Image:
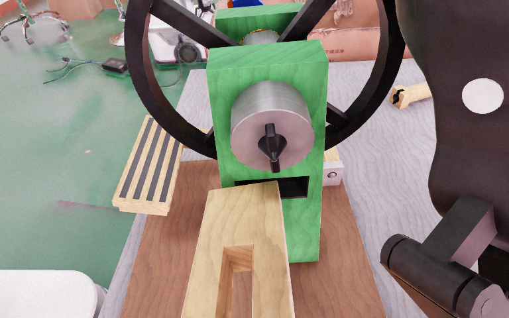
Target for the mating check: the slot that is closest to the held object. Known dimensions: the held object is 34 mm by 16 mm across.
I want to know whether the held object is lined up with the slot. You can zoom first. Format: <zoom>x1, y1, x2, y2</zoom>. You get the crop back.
<zoom>130, 108, 340, 318</zoom>
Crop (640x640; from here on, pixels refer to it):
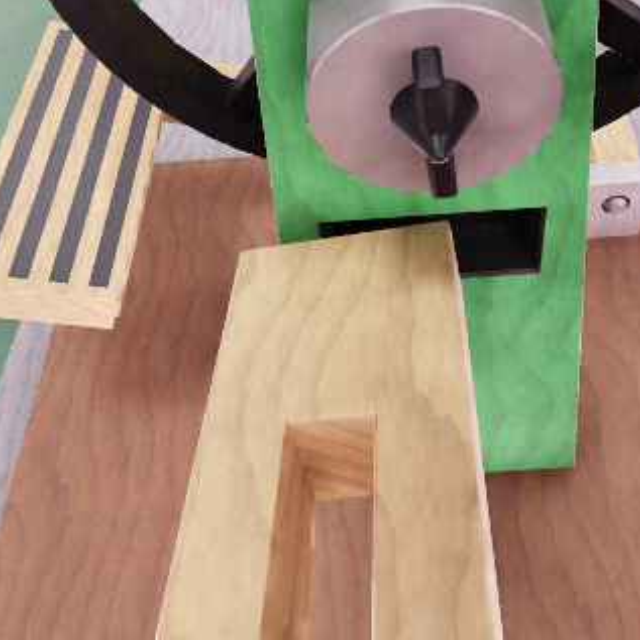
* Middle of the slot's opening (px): [434, 249]
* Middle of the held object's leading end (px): [352, 270]
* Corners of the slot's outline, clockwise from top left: [322, 224], [544, 208], [537, 272], [334, 285]
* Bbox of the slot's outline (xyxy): [322, 208, 544, 285]
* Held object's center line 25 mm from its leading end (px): [347, 389]
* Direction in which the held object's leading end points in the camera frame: [0.00, -0.54, 0.84]
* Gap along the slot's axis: 0.0022 m
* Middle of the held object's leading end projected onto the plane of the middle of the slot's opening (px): [352, 259]
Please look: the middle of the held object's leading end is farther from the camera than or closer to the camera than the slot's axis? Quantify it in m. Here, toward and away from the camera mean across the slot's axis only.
0.0018 m farther
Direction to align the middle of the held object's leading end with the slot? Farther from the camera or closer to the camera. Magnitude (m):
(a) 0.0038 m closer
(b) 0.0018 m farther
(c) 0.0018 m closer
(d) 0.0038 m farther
c
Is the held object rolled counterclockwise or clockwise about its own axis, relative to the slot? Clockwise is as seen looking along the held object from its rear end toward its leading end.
Counterclockwise
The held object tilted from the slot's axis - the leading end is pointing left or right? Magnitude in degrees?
1° right
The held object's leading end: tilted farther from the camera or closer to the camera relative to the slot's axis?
Farther
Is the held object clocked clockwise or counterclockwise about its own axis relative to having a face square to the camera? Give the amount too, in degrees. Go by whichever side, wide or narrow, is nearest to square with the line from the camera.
14° counterclockwise
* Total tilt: 14°
